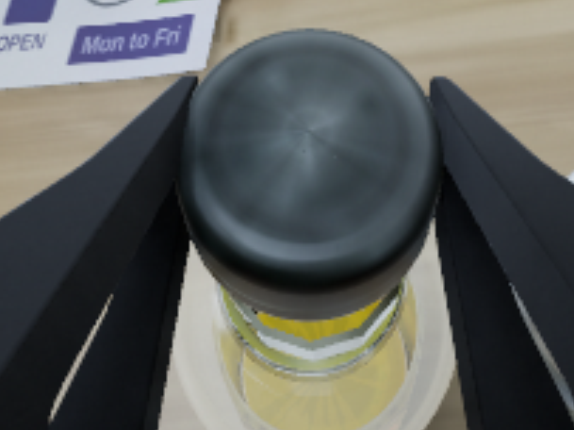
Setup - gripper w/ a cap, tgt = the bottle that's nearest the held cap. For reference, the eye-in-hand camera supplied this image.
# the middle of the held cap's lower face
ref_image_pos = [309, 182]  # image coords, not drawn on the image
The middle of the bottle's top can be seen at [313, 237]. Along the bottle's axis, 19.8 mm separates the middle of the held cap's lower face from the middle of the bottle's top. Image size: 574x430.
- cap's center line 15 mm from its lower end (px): [308, 140]
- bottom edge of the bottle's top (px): [312, 350]
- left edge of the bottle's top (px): [218, 237]
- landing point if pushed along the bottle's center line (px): [312, 216]
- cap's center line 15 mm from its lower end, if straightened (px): [306, 149]
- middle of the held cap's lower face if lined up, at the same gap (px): [310, 205]
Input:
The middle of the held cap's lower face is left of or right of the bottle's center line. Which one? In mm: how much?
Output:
left, 0.2 mm
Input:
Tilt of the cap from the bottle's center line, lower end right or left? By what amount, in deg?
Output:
left, 1°
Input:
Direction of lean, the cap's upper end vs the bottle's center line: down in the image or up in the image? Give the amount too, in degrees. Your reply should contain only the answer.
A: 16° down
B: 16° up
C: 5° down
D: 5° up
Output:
D
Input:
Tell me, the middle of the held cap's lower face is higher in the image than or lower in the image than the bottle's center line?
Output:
higher
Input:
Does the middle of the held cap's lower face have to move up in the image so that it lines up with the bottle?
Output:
no
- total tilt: 5°
